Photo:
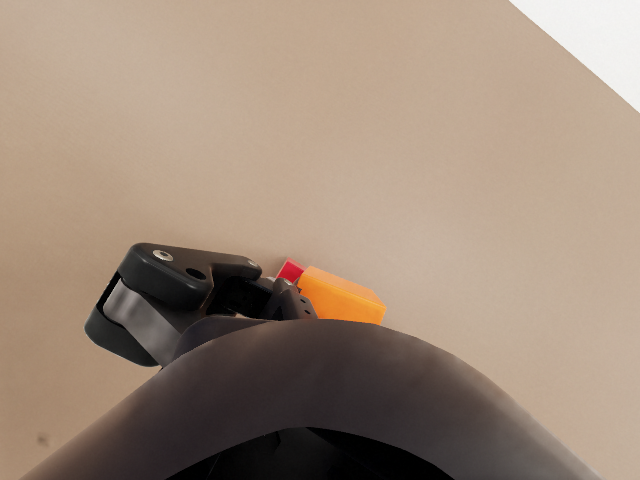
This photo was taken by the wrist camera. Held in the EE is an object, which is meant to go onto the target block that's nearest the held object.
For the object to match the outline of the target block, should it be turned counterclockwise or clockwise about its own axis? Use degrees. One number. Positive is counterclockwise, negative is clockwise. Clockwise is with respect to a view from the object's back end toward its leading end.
-10.4
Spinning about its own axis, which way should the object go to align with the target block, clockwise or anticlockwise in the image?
It should go clockwise.
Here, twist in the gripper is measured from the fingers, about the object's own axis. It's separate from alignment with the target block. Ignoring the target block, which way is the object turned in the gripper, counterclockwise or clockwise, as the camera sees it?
It's turned counterclockwise in the gripper.
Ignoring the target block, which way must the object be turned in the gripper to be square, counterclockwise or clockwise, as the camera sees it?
It must be turned clockwise in the gripper.
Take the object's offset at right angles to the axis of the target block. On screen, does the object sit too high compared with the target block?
No
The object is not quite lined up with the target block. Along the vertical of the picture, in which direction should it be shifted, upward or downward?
Upward
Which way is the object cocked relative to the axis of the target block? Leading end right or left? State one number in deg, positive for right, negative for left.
+8.9
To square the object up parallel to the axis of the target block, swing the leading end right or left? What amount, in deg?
Left, 8.9°
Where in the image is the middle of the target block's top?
[297, 304]
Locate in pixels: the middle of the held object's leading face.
[328, 308]
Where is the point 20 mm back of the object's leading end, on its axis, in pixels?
[328, 316]
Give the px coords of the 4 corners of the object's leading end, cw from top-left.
[309, 265], [372, 290], [348, 352], [285, 327]
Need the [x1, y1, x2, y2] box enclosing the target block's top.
[252, 260, 341, 348]
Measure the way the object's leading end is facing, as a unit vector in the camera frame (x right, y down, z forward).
[0.05, 0.01, 1.00]
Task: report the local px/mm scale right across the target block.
1.3
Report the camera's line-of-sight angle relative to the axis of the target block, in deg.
14.1°
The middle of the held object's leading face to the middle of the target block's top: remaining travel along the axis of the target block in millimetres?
Can't tell exactly when looking along the axis: probably 3 to 24 mm. A look from the side would settle it.
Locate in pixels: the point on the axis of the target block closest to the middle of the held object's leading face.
[297, 307]
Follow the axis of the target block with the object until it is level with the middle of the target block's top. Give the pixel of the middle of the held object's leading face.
[327, 305]
